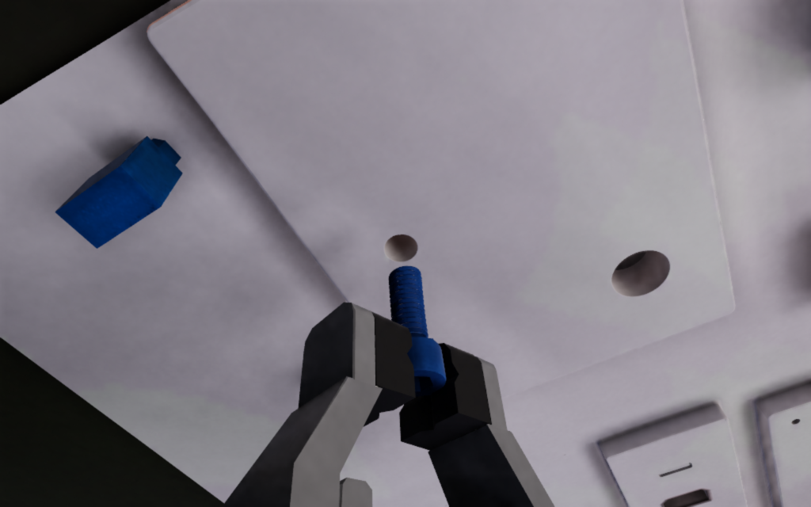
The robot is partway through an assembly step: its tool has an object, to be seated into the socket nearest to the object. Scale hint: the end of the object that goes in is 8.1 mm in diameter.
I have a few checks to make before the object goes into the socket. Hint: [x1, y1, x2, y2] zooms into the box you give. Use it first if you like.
[250, 170, 530, 450]
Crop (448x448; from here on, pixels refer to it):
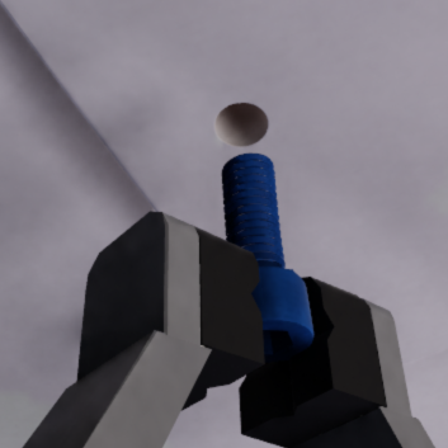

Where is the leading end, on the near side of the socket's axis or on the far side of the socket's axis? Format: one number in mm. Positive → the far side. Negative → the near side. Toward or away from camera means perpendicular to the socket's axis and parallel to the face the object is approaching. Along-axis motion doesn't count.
-6.7

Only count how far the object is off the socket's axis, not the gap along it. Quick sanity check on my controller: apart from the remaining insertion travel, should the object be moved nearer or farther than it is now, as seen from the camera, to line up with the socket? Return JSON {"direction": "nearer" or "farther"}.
{"direction": "farther"}

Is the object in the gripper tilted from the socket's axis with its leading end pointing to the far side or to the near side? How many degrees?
Near side, 16°

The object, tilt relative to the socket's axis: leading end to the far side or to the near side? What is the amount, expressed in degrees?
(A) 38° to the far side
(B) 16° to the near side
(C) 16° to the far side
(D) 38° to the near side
B

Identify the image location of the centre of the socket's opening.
[241, 125]

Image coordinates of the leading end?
[247, 169]

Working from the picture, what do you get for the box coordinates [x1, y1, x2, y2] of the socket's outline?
[215, 103, 267, 146]

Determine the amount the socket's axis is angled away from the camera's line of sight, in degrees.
34°

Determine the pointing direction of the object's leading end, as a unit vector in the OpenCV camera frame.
[-0.08, -0.77, 0.63]

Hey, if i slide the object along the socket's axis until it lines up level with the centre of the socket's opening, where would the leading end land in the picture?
[239, 93]
